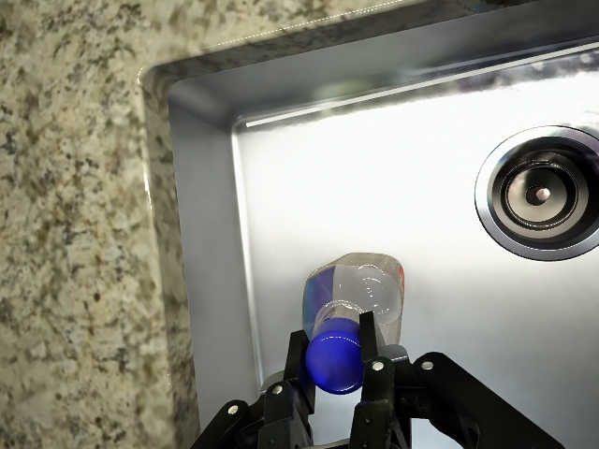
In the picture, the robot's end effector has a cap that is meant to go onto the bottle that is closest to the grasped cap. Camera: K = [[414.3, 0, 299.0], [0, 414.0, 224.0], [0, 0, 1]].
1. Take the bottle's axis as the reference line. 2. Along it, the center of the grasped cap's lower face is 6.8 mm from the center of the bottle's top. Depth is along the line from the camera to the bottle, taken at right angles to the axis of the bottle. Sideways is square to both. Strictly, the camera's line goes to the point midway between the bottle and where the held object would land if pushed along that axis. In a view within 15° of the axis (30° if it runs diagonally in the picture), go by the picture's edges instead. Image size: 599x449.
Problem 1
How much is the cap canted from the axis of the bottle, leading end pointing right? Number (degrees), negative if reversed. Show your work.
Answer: Leading end at (341, 347)
20 mm back along its center line: (337, 363)
If it were straight, that would be at (333, 360)
The difference has a component of 4.7 px right
At about 2.24 px/mm, that's 4.7 / 2.24 = 2.1 mm
Its tail end leans asin(2.1 / 20) = 6° that way, so its leading end points left
Final answer: -6
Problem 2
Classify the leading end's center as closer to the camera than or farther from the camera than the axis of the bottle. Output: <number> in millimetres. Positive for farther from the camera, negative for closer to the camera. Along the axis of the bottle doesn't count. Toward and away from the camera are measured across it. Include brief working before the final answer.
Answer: Leading end at (341, 347), bottle at (335, 337)
Gap along the axis ≈ 6.8 mm
Pushed straight on, it lands at (343, 343)
Its miss has a component of 0.8 px farther from the camera
Scale that way ≈ 1.83 px/mm
Offset = 0.8 / 1.83 = 0.4 mm
Final answer: 0.4
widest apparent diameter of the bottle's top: 49 px
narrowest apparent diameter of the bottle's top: 45 px
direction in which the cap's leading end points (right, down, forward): [0.18, -0.08, 0.98]
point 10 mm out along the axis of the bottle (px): (332, 342)
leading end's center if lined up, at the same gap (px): (333, 341)
